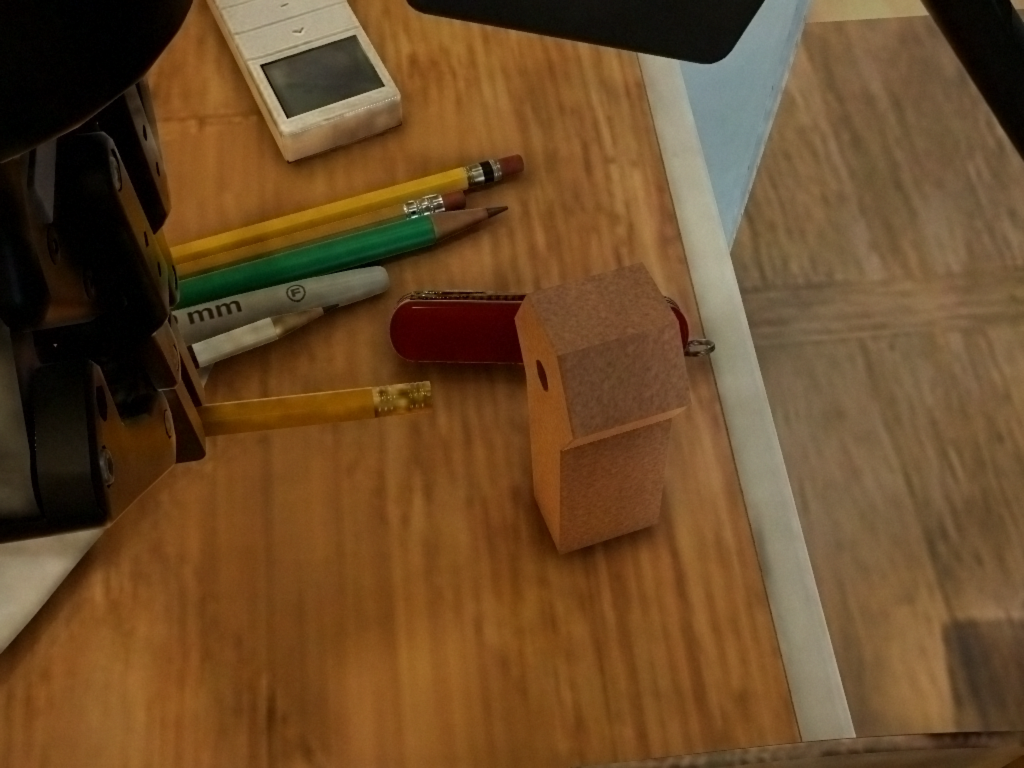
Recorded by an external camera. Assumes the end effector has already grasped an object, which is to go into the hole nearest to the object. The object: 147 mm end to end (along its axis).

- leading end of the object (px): [430, 396]
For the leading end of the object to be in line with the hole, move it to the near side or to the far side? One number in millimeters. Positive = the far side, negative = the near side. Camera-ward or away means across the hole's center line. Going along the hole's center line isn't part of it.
3.6
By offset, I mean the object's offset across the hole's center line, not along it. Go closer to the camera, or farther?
Farther.
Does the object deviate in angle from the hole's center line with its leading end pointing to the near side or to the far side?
near side
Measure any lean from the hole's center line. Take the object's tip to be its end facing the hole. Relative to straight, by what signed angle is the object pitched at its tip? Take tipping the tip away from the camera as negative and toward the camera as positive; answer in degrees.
+3°
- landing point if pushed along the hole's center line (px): [542, 364]
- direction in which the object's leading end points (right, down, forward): [0.99, -0.11, 0.13]
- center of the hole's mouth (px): [542, 375]
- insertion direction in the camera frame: [0.94, -0.27, 0.18]
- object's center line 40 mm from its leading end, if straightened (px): [262, 444]
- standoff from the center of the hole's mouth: 27.7 mm
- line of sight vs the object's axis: 86°
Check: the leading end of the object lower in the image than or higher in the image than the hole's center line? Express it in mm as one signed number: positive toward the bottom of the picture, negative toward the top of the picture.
-2.6
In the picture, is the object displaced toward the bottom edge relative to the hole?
No
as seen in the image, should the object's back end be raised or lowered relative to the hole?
it should be lowered.
